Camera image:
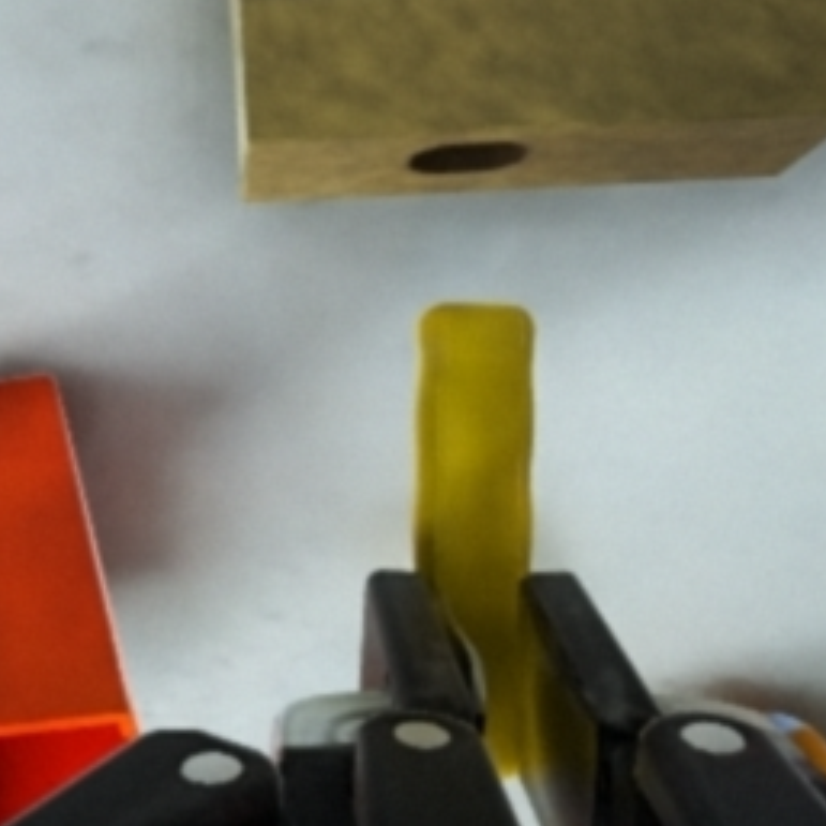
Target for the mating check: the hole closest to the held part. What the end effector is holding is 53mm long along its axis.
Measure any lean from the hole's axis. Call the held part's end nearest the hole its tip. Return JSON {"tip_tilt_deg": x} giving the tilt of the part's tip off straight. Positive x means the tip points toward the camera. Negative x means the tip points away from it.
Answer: {"tip_tilt_deg": 6}
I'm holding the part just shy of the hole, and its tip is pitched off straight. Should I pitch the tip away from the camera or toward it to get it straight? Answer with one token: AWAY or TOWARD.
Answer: AWAY
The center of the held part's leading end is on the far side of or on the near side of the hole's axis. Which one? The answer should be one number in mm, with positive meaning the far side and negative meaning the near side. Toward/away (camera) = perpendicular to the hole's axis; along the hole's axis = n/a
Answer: -8
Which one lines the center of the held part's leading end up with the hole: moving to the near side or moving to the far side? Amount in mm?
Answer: 8 mm to the far side
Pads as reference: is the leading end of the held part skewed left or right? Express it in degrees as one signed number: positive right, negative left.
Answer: 0
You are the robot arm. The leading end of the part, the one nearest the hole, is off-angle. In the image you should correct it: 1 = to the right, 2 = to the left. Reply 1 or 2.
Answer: 2
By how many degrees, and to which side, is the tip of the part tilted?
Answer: 5° to the right
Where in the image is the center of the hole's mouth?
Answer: (467, 158)
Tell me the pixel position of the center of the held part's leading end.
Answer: (474, 304)
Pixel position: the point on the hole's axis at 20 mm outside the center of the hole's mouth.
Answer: (479, 320)
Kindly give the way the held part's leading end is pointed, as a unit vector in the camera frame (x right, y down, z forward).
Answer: [0.02, -1.00, 0.02]
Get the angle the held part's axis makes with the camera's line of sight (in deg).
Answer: 85
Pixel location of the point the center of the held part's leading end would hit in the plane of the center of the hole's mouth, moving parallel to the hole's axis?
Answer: (462, 137)
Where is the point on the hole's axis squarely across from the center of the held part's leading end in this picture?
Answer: (479, 317)
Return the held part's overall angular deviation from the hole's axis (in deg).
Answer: 8
